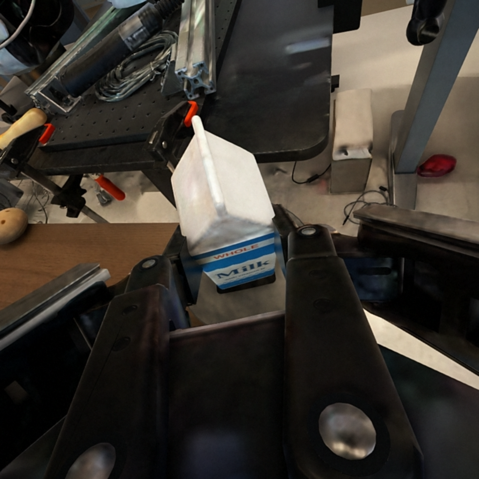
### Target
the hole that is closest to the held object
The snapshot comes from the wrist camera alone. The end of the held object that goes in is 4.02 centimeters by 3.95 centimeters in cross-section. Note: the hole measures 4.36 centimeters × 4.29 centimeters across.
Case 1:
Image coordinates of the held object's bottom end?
(240, 256)
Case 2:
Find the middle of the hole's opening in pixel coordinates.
(242, 260)
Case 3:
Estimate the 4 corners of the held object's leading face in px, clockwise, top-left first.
(208, 238), (258, 224), (275, 274), (220, 290)
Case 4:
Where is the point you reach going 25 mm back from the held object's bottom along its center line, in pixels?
(235, 243)
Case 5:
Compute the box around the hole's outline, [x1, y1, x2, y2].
[213, 227, 277, 295]
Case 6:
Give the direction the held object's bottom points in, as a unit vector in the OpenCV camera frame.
[0.11, 0.36, 0.93]
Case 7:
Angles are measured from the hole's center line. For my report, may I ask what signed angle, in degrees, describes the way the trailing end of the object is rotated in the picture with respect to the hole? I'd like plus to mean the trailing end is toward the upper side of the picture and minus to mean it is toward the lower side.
-6°
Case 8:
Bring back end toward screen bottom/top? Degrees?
Toward screen top, 6°
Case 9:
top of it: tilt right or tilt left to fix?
left
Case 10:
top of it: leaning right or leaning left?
right
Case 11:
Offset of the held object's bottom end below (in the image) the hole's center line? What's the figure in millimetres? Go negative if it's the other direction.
-1
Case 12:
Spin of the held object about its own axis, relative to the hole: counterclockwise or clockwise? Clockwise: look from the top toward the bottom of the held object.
Counterclockwise
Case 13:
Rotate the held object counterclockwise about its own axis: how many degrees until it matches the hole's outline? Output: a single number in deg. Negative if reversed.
-7
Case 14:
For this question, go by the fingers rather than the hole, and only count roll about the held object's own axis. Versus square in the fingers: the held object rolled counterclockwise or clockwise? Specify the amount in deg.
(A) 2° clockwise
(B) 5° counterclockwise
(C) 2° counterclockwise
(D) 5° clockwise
B
